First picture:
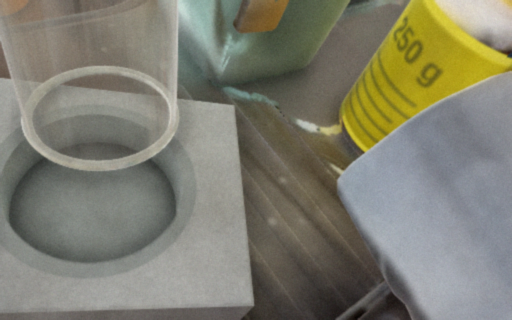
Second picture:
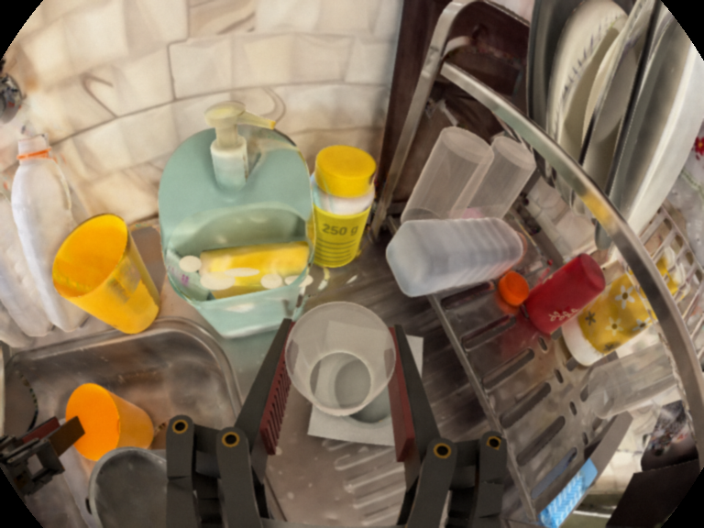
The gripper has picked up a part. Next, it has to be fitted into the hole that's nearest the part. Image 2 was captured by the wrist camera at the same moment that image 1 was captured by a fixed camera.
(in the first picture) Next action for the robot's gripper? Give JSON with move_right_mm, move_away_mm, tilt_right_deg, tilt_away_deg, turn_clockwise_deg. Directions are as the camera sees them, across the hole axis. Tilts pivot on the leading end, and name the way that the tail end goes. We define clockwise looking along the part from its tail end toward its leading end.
{"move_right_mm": -2.8, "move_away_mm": -28.2, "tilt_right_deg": 5, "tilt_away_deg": -8, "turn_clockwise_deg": 0}
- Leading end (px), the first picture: (104, 116)
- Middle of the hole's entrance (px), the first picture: (97, 180)
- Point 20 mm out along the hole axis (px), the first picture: (96, 151)
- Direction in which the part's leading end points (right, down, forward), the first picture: [-0.17, 0.66, 0.73]
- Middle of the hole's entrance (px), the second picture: (370, 387)
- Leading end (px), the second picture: (340, 381)
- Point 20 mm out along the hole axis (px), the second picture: (376, 383)
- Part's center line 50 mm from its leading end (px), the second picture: (340, 374)
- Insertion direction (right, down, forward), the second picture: [-0.17, 0.56, 0.81]
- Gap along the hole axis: 4.5 mm
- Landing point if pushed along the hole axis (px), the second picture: (339, 382)
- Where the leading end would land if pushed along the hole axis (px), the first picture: (104, 123)

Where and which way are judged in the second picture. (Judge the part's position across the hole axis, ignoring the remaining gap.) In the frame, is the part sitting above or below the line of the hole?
Above

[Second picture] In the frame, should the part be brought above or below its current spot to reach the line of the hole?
Below
